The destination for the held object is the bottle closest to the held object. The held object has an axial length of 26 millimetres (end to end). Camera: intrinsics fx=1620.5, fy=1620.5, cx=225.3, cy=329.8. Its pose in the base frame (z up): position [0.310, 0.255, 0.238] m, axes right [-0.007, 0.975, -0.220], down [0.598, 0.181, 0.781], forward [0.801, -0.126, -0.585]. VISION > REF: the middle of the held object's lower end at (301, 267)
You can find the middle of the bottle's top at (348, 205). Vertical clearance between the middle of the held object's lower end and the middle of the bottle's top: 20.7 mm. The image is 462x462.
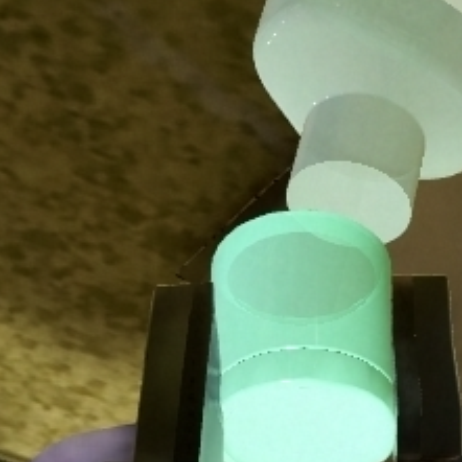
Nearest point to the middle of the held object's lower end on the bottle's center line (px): (320, 321)
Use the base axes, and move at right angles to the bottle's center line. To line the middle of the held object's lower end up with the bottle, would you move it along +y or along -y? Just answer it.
+y
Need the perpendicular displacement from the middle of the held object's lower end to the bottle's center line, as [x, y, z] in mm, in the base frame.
[10.5, 3.1, 0.0]
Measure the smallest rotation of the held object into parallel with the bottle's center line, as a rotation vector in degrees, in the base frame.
[12, 0, 0]
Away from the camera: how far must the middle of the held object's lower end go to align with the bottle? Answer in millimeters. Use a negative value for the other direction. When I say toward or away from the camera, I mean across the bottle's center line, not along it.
+10.1
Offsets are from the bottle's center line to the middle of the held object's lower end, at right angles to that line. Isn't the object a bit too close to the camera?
Yes
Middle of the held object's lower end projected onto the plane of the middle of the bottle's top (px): (331, 149)
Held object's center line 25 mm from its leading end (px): (302, 433)
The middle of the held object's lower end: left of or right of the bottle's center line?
Left
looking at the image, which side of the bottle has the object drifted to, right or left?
left
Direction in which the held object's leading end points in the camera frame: [0.02, -0.80, 0.60]
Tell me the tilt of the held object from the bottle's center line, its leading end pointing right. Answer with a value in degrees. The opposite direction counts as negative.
-11
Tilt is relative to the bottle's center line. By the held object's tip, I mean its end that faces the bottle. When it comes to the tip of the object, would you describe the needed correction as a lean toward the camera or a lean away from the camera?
Toward
